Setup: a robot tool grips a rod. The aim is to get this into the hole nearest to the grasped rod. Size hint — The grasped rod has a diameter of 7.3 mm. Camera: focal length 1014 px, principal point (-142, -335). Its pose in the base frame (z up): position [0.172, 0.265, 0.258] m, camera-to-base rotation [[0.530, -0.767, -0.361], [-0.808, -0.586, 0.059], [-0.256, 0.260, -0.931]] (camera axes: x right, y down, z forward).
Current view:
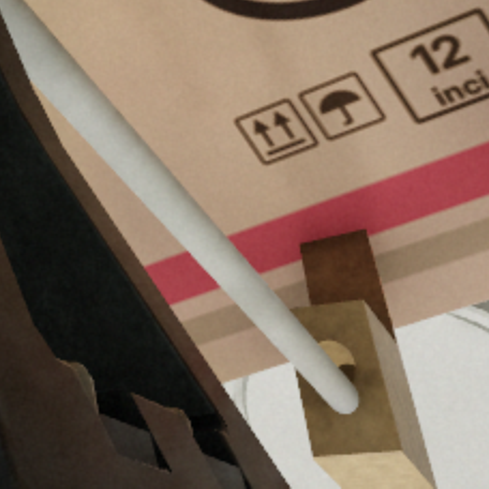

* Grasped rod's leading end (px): (342, 395)
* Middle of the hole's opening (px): (332, 365)
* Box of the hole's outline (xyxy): [309, 340, 355, 391]
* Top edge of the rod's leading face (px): (335, 377)
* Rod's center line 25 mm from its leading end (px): (311, 360)
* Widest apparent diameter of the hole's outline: 53 px
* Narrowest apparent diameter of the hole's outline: 44 px
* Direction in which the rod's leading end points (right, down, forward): [0.52, 0.68, 0.51]
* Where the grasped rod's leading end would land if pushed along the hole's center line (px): (344, 397)
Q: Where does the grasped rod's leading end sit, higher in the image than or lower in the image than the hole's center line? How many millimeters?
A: 6.9 mm lower
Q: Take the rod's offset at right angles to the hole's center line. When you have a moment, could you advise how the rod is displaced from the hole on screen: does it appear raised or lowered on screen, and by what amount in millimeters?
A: Lowered, 6.9 mm
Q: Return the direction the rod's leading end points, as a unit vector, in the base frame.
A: [-0.43, -0.79, -0.43]
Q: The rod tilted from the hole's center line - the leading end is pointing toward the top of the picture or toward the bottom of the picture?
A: Up
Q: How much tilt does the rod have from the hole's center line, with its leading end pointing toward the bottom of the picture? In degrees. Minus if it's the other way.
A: -2.9
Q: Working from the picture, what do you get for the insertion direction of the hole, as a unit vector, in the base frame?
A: [-0.42, -0.82, -0.39]
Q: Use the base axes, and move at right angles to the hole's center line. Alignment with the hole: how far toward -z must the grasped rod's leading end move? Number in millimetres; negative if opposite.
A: 6.4
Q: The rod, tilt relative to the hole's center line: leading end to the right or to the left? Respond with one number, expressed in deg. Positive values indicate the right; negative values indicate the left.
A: -1.3
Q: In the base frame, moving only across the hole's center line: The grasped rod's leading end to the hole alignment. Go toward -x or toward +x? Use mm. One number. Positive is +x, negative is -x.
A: 0.7
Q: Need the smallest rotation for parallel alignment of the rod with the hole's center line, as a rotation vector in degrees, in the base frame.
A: [-3, 1, 1]
